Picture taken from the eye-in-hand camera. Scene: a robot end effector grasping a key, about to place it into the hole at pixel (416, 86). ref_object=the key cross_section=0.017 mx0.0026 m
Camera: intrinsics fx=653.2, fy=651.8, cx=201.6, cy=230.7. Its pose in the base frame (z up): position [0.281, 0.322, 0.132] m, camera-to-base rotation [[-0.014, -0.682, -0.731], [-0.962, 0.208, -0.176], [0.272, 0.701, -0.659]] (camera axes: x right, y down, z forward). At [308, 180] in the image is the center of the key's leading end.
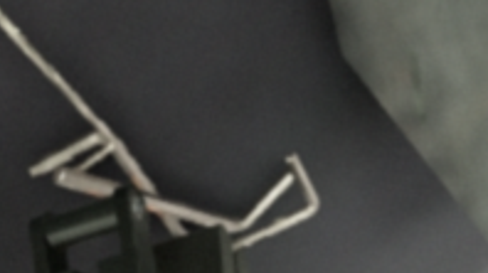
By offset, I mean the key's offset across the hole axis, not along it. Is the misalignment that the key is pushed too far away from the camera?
Yes
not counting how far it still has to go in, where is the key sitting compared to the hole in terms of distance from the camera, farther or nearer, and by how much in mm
farther, 12.2 mm
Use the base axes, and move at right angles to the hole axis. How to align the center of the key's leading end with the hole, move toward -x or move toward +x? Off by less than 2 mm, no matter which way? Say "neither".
+x
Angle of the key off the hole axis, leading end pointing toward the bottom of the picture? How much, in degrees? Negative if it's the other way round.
0
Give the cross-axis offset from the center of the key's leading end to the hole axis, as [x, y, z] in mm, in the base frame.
[13.1, 4.9, 3.0]
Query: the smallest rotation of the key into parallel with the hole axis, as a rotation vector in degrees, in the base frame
[3, 1, -4]
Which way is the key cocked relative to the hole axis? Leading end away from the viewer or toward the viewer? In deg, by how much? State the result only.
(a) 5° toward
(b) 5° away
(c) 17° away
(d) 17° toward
a
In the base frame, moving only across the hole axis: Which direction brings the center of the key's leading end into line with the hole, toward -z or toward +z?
+z
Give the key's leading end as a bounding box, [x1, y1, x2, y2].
[294, 150, 322, 207]
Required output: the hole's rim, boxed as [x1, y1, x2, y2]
[405, 42, 426, 127]
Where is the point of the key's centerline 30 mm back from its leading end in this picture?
[182, 241]
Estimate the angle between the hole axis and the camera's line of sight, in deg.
74°
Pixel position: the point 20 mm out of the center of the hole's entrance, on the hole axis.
[318, 134]
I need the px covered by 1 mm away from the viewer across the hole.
1.6
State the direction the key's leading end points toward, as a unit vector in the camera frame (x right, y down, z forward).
[0.88, -0.43, -0.18]
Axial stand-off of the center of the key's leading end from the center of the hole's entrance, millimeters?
24.4 mm
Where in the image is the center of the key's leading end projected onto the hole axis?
[298, 144]
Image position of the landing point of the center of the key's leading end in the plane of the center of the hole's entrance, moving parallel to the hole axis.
[416, 128]
